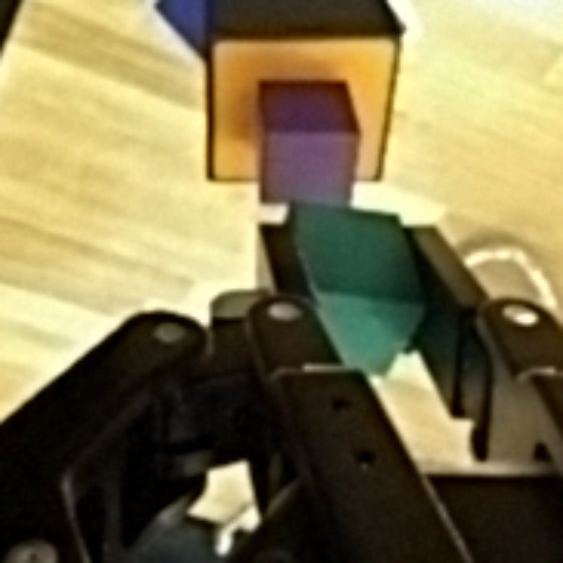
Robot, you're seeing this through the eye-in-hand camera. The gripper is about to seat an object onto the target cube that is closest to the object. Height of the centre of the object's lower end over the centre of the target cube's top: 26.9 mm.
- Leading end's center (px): (330, 241)
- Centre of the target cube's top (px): (309, 171)
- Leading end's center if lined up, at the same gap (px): (323, 248)
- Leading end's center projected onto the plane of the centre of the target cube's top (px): (315, 165)
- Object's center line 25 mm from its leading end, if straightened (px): (347, 333)
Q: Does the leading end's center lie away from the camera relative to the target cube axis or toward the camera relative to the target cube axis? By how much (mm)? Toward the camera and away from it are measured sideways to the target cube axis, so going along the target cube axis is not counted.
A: Toward, 1.9 mm
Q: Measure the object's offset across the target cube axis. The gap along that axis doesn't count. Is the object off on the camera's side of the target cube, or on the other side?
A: the camera's side
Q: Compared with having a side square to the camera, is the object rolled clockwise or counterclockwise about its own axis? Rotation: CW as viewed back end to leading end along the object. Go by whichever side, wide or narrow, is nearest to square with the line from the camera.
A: Clockwise
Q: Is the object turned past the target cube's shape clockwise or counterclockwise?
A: clockwise
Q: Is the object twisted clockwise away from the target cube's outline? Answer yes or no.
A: Yes
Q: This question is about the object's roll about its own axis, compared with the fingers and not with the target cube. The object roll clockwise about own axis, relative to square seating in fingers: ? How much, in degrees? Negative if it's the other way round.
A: 10
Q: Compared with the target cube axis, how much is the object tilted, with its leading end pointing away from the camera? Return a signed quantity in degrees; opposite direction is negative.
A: -3
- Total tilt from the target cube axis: 3°
